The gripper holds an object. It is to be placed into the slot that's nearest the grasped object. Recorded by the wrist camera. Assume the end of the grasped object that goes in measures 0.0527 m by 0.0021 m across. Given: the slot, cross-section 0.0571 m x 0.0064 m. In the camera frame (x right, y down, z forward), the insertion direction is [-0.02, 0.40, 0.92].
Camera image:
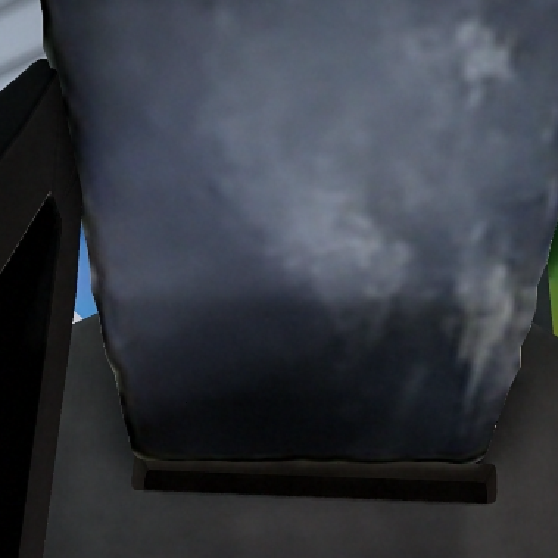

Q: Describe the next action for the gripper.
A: Tilt the object's back end 20 degrees down in the image, pivoting on its leading end. Roll it 3 degrees clockwise, as seen from its back end. Then push it straight in.
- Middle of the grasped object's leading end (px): [311, 460]
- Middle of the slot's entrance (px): [314, 477]
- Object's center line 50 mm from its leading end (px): [314, 205]
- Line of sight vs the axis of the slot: 15 degrees
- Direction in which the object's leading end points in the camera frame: [-0.03, 0.69, 0.72]
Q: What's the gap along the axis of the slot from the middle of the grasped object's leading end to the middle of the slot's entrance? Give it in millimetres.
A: Hard to tell when looking along the axis: about 0 to 14 mm. A side view would settle it.
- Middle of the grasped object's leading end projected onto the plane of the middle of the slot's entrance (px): [313, 479]
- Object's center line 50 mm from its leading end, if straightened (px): [305, 335]
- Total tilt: 20 degrees
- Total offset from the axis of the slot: 0.5 mm
